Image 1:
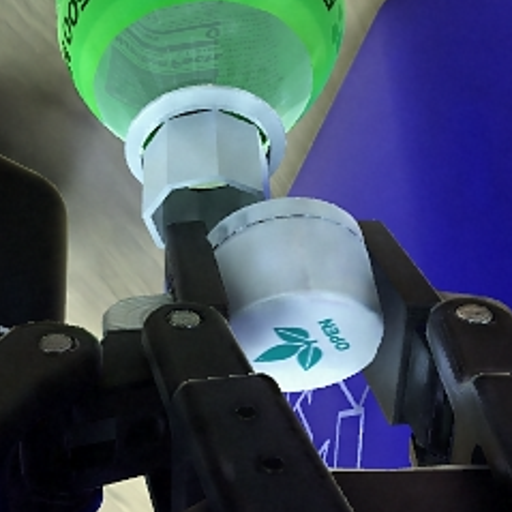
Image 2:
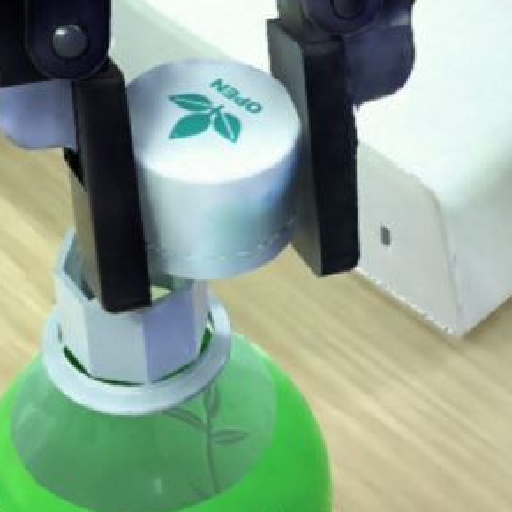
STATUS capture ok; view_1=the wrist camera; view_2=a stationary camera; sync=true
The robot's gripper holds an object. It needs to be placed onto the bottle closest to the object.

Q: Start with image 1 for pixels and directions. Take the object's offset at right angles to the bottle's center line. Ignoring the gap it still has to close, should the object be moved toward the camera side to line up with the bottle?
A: Yes

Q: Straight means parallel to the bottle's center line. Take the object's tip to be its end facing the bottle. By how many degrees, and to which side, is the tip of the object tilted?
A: 3° to the left

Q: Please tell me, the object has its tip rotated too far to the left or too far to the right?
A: Too far to the left.

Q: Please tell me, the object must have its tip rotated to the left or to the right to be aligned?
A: To the right.

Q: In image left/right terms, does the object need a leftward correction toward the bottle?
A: Yes

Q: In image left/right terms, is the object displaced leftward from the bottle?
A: No
